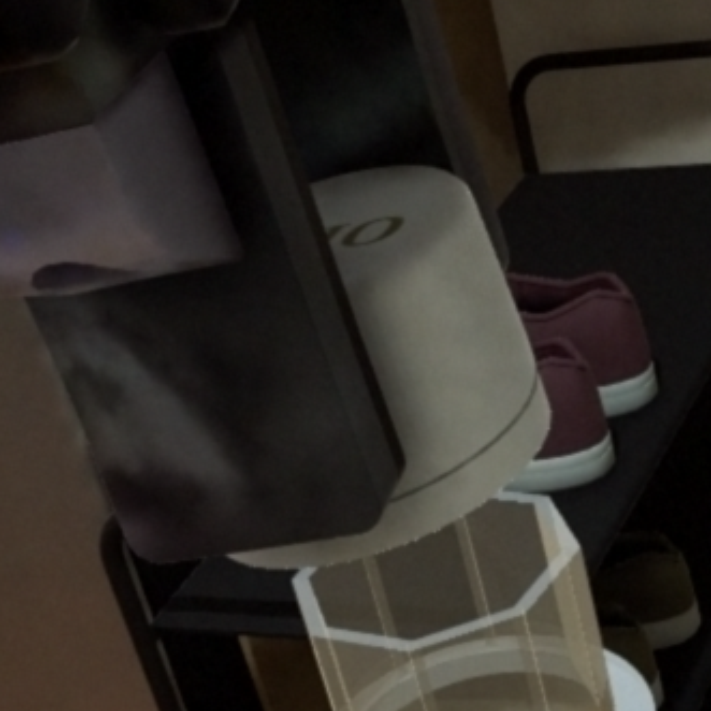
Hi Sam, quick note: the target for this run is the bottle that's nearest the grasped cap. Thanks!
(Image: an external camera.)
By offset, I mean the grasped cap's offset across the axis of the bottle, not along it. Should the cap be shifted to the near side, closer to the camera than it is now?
Yes
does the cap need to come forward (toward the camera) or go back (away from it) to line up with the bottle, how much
forward, 2.7 mm
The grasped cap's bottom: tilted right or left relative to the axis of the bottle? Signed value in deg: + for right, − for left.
5
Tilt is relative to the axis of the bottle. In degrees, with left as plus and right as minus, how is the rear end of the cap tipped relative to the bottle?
+5°
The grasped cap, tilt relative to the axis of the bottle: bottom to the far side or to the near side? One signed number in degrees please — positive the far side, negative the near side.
-2
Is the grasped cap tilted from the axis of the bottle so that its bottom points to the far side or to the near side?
Near side
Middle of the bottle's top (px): (433, 563)
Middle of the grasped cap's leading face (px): (378, 467)
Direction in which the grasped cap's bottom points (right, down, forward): [0.32, 0.80, 0.51]
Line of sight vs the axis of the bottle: 59 degrees
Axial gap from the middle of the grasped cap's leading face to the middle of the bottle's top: 9.0 mm
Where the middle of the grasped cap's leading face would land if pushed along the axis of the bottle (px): (403, 554)
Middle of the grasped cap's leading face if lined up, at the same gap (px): (409, 474)
